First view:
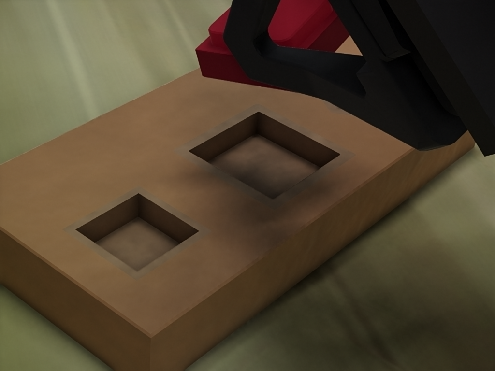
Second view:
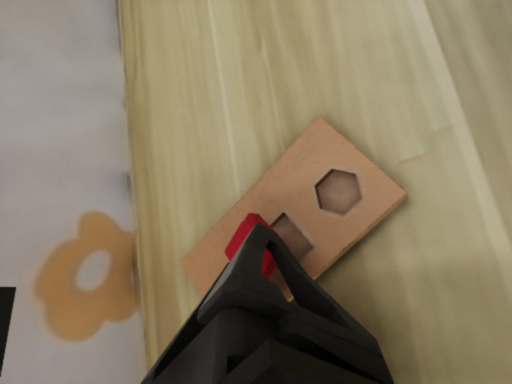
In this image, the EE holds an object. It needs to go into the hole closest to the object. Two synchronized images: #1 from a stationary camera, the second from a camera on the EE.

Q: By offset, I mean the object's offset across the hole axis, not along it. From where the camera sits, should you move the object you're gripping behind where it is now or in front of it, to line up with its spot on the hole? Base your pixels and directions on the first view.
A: Behind
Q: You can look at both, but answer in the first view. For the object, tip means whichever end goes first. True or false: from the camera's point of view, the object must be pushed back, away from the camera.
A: True
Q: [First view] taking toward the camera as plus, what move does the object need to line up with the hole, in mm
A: -2.9 mm
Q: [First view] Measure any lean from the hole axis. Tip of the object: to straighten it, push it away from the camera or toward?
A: Toward
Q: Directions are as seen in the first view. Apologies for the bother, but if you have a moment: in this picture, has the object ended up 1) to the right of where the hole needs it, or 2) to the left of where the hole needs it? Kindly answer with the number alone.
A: 1
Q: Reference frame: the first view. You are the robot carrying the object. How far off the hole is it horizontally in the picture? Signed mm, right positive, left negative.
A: +0.8 mm
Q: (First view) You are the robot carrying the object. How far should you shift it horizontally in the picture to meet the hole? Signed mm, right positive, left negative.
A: -0.8 mm
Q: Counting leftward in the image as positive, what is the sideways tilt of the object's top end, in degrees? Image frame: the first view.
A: 16°
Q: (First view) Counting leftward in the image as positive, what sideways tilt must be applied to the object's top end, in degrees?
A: -16°
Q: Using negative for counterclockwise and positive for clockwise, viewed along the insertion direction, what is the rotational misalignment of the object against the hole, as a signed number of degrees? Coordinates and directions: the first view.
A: -8°
